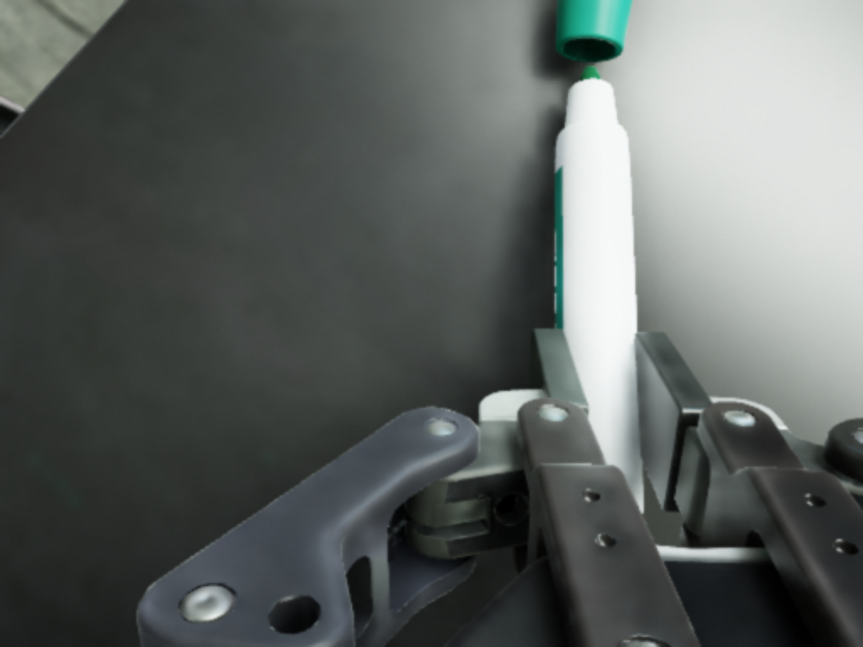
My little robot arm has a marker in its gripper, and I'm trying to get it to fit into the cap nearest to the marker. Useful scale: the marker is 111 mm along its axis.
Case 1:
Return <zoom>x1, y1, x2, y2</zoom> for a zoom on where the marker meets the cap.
<zoom>450, 20, 670, 240</zoom>
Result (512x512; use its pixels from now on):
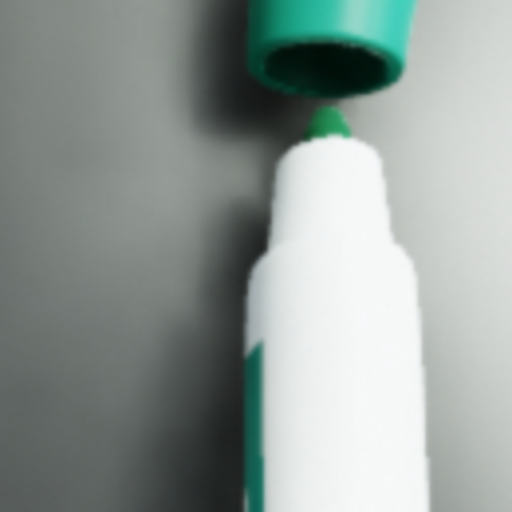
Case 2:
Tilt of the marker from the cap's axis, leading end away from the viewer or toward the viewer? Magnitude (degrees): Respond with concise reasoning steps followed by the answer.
If it were straight, the marker would be seen about 68° from end-on
It's seen about 52° from end-on
Its tail end leans 68 - 52 = 16° toward the viewer, so its leading end points away from the viewer
Answer: away, 16 deg
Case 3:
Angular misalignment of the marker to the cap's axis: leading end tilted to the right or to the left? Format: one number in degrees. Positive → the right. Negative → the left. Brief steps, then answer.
Leading end at [326, 114]
30 mm back along its center line: [332, 352]
If it were straight, that would be at [289, 382]
The difference has a component of 37.0 px to the right
At about 9.55 px/mm, that's 37.0 / 9.55 = 3.9 mm
Its tail end leans asin(3.9 / 30) = 7° that way, so its leading end points to the left
Answer: -7
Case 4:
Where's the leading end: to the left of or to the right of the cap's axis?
right
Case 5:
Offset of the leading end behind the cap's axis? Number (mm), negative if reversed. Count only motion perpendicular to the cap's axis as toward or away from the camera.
5.1
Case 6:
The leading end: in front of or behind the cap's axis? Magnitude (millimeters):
behind, 5.1 mm
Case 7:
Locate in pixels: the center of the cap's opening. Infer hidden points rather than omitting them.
[324, 69]
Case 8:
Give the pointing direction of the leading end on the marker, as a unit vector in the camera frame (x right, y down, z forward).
[0.05, -0.94, 0.34]
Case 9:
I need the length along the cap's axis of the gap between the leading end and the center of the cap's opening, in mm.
2.7 mm
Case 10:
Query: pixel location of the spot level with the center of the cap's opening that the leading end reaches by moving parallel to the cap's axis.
[330, 89]
